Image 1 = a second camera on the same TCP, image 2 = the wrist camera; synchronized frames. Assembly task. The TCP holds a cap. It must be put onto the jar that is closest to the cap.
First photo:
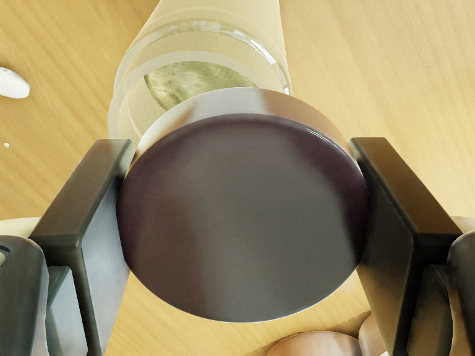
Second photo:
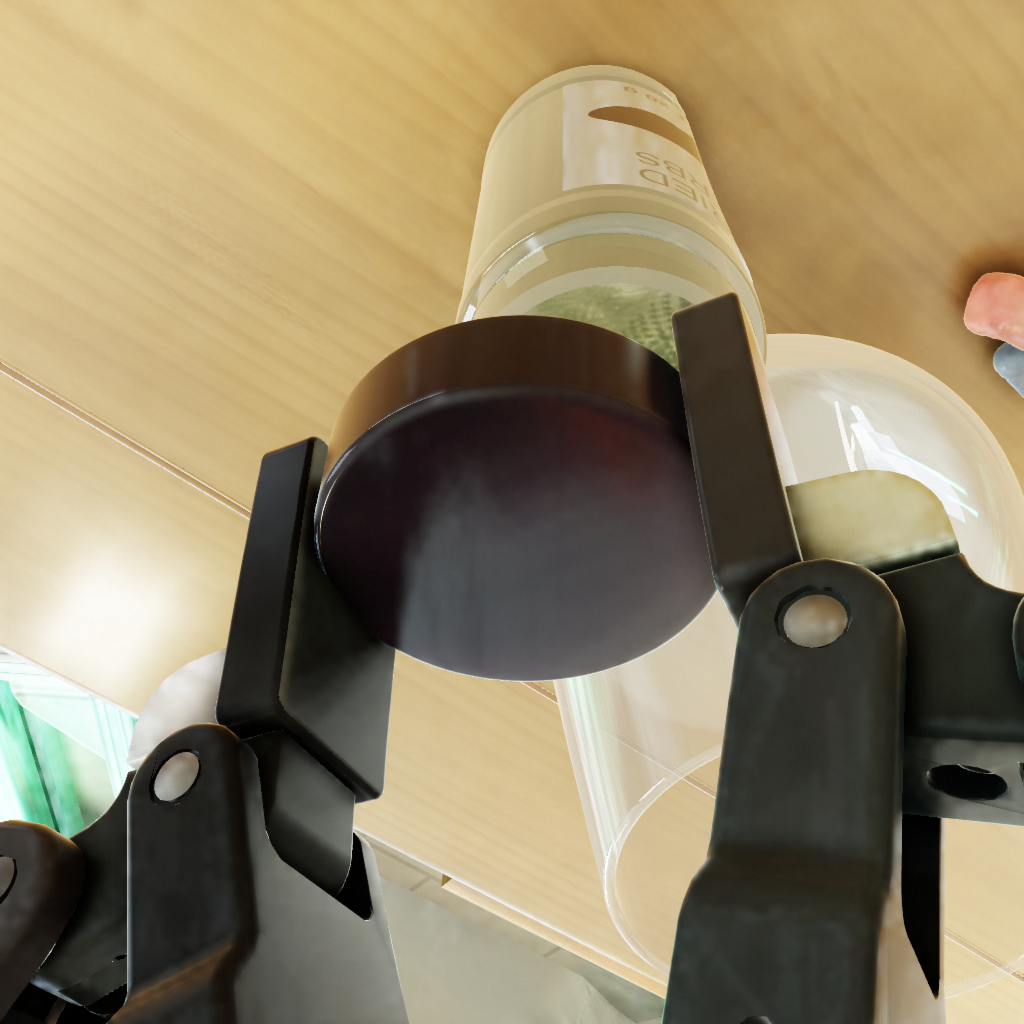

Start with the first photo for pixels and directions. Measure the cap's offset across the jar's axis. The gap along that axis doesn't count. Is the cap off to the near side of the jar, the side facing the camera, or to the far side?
far
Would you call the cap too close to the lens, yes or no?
No
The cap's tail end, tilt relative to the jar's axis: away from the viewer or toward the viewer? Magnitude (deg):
toward, 7°
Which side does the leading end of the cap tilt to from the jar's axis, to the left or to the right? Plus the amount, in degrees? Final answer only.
left, 1°
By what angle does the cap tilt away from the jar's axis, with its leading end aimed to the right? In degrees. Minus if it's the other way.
-1
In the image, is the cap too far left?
No
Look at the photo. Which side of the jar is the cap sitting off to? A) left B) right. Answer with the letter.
B
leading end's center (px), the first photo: (242, 196)
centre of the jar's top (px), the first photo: (198, 136)
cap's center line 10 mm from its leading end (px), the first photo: (243, 227)
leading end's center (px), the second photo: (524, 479)
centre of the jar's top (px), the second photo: (611, 413)
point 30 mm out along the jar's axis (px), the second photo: (622, 565)
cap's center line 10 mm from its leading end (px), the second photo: (523, 542)
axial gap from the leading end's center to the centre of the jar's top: 15 mm
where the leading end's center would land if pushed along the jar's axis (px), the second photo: (527, 412)
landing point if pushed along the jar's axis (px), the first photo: (243, 152)
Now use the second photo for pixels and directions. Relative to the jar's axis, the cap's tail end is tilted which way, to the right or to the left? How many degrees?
right, 1°
